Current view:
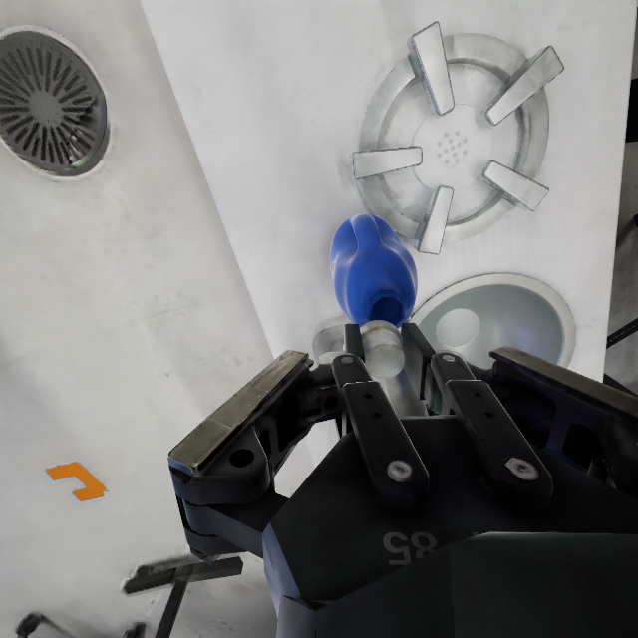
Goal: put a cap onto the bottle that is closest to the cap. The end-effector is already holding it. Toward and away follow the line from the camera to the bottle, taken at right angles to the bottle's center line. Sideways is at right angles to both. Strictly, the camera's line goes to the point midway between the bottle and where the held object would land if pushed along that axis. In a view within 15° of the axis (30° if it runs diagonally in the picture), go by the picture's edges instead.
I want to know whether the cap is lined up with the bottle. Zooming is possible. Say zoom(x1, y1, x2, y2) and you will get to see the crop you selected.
zoom(310, 280, 460, 430)
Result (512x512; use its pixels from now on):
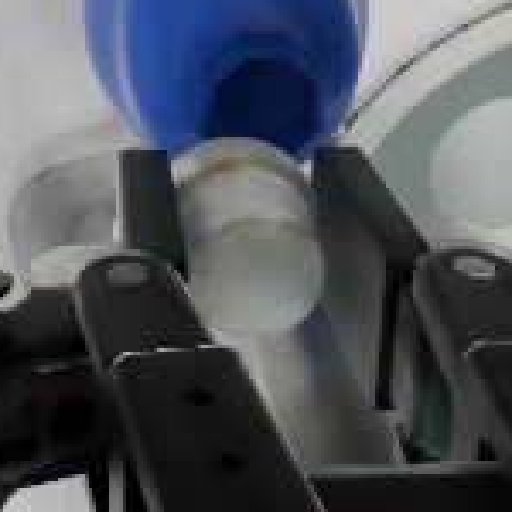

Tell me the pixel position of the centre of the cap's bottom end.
(230, 209)

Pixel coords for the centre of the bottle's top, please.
(264, 107)

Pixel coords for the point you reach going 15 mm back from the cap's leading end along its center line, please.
(245, 251)

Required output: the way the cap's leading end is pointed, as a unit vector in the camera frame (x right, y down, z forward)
[0.02, -0.34, 0.94]

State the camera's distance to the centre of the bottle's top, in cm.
17.7 cm

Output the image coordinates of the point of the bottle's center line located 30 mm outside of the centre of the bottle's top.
(306, 198)

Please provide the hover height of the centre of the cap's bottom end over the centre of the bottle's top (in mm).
3 mm

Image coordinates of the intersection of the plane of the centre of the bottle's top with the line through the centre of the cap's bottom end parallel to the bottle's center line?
(227, 199)

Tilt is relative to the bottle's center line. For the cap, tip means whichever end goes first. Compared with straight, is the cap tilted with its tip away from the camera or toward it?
It's tilted with its tip away from the camera.

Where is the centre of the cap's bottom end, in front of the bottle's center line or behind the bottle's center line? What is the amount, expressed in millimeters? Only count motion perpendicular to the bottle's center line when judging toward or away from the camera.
behind, 13 mm

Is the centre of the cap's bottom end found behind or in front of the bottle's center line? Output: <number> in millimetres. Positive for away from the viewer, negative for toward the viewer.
13
